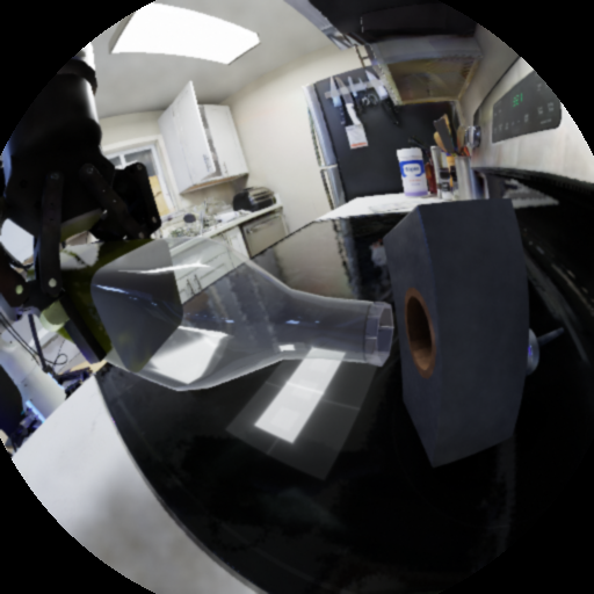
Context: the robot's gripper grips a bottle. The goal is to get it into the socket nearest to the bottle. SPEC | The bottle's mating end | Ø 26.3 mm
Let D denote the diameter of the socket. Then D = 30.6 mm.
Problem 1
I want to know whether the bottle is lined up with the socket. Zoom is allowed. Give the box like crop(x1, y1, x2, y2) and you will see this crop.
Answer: crop(130, 120, 470, 460)
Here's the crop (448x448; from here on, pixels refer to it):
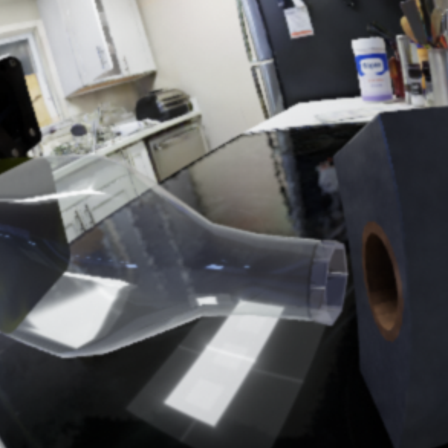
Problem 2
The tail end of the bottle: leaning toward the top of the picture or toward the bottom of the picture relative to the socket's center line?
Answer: up
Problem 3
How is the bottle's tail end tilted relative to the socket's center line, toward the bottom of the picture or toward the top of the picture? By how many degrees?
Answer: up, 15 deg
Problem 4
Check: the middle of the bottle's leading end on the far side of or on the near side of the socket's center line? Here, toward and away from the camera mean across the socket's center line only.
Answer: near side
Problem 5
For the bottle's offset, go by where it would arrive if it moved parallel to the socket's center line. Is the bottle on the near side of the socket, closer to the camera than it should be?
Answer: Yes
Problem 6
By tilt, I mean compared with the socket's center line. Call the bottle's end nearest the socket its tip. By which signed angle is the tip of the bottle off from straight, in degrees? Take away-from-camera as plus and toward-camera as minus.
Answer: +7°
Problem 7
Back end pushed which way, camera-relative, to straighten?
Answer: Away from the camera.
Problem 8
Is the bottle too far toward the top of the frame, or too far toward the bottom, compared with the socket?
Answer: Too far toward the top
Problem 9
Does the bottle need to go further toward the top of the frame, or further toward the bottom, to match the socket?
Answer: Further toward the bottom
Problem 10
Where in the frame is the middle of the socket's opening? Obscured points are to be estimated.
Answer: (379, 281)
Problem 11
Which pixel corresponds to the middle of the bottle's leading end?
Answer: (334, 282)
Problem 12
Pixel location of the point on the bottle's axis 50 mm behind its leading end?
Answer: (170, 265)
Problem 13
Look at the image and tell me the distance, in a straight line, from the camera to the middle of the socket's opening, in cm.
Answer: 9.7 cm
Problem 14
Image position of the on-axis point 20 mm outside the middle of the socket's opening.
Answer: (318, 294)
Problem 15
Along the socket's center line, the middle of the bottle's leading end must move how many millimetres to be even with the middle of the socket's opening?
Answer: 15 mm
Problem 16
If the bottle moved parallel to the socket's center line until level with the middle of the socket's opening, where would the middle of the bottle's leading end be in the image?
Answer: (380, 272)
